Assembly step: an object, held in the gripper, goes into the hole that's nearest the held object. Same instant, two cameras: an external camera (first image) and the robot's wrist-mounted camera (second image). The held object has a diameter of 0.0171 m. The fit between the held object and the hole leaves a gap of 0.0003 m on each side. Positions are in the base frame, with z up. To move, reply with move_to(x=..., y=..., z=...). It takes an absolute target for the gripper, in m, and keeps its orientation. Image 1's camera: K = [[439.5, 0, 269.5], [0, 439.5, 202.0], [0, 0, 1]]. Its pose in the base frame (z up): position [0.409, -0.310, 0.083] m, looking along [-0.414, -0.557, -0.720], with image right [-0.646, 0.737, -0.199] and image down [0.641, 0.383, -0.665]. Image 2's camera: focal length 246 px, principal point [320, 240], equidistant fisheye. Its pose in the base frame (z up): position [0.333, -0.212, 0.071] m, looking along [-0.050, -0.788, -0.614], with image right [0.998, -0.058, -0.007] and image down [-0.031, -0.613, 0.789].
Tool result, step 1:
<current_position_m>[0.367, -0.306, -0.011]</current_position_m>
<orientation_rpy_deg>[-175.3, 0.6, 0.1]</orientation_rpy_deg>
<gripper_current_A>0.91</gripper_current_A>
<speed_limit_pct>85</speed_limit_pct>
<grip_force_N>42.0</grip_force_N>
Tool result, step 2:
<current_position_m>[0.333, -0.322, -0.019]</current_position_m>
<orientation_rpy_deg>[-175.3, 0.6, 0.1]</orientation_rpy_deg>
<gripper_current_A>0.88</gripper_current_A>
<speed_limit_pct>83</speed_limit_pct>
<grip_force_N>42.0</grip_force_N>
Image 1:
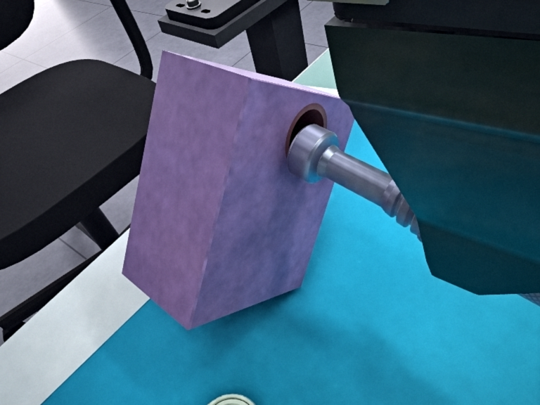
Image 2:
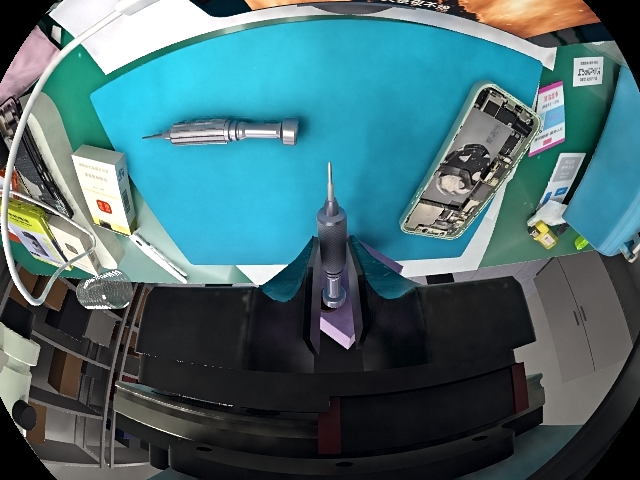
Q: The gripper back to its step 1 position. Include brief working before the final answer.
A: Now at [0.333, -0.322, -0.019]
Move by [0.034, 0.016, 0.008]
x: 0.333 + 0.034 = 0.367
y: -0.322 + 0.016 = -0.306
z: -0.019 + 0.008 = -0.011
So: move_to(x=0.367, y=-0.306, z=-0.011)
